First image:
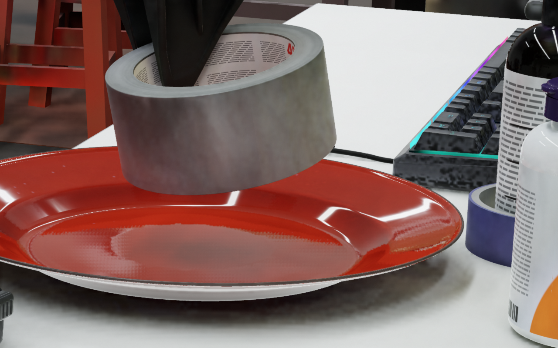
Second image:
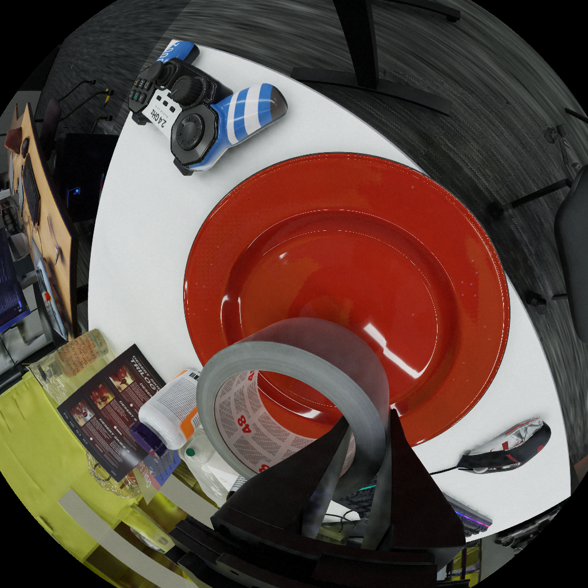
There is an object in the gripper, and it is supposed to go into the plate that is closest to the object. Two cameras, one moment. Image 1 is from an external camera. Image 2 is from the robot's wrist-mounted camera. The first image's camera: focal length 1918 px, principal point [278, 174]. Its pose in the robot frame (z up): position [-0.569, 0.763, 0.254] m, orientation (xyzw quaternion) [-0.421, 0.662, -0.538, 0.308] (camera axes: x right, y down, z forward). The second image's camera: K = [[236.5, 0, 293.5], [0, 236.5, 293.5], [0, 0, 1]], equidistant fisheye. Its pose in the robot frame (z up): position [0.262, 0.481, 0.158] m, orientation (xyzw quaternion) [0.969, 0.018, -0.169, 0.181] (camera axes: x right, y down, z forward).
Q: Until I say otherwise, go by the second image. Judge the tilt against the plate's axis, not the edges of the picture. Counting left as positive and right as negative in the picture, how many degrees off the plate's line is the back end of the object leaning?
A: 5°

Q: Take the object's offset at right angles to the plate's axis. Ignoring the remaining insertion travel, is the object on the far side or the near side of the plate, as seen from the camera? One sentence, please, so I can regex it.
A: It is on the far side.

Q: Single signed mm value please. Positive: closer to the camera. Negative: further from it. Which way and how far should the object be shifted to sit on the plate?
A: 16.0

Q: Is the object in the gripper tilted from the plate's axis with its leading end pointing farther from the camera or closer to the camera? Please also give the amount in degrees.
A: 12 deg farther

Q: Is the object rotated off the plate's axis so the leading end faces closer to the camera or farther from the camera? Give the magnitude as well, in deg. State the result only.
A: 12 deg farther
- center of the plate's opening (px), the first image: [193, 205]
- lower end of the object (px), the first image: [229, 152]
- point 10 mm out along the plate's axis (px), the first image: [194, 185]
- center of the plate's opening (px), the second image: [327, 355]
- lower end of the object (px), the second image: [308, 394]
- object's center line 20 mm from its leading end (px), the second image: [297, 410]
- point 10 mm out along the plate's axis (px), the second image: [324, 363]
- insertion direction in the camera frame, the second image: [0.33, -0.34, 0.88]
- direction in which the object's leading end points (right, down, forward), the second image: [0.36, -0.11, 0.92]
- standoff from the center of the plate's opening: 2.65 cm
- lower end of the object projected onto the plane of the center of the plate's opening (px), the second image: [318, 370]
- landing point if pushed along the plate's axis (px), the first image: [227, 206]
